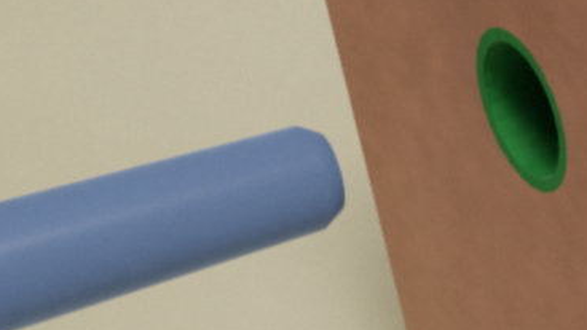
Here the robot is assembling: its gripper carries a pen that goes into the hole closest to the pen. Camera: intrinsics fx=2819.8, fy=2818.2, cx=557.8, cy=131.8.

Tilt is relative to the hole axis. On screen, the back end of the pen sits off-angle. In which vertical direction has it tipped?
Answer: Up

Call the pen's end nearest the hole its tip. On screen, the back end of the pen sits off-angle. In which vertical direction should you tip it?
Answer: Down

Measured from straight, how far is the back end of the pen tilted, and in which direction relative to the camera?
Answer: 3.0°, away from the camera

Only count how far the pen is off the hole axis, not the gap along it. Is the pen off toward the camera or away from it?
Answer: away
